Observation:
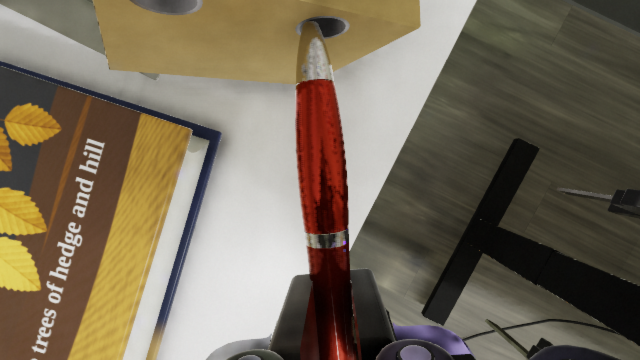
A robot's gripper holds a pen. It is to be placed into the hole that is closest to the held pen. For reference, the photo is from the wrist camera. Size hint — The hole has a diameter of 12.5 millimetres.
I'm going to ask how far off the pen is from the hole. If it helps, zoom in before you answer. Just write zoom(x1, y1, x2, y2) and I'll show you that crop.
zoom(220, 0, 450, 230)
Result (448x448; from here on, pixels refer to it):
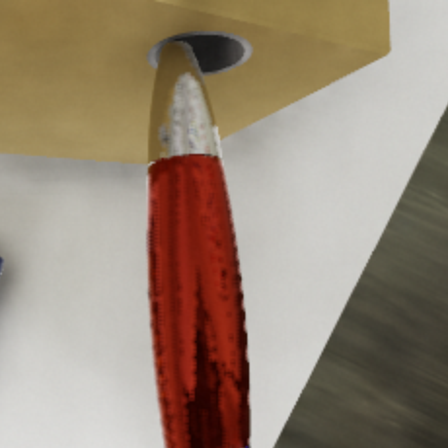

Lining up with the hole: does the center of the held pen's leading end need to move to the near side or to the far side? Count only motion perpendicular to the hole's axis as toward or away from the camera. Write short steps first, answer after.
Leading end at (176, 46), hole at (199, 55)
Gap along the axis ≈ 0.6 mm
Pushed straight in, it lands at (175, 42)
Its miss has a component of 15.2 px to the near side
Scale that way ≈ 3.25 px/mm
Offset = 15.2 / 3.25 = 4.7 mm
Final answer: far side
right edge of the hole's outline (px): (244, 52)
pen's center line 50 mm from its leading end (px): (205, 423)
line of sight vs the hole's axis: 68 deg
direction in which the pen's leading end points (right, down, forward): [-0.08, -0.99, -0.08]
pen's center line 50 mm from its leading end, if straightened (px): (200, 425)
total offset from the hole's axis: 5.6 mm
